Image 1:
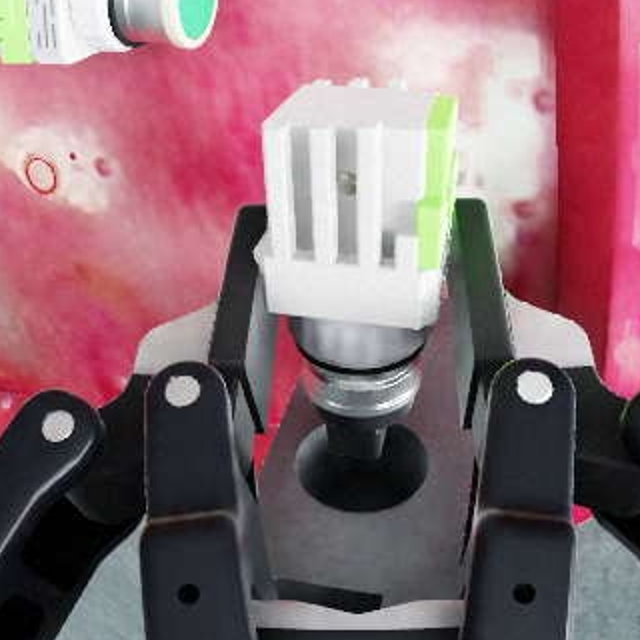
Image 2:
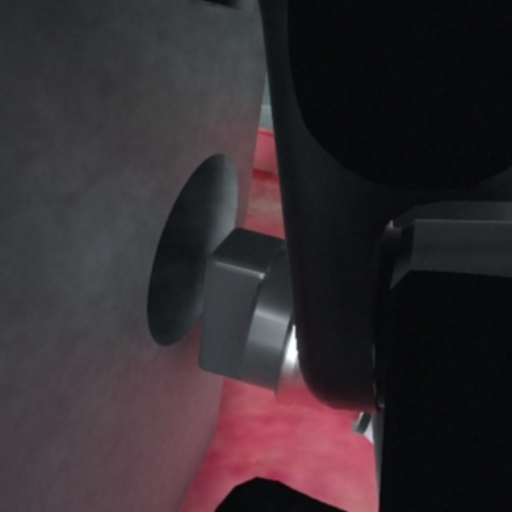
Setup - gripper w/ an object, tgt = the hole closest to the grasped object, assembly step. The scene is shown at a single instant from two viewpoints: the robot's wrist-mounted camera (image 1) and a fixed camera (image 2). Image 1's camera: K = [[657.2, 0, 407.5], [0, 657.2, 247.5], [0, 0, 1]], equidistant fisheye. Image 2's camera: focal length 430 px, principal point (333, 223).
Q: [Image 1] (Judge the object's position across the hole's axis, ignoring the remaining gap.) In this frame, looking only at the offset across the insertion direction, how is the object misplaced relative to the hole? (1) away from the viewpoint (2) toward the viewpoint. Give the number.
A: 1
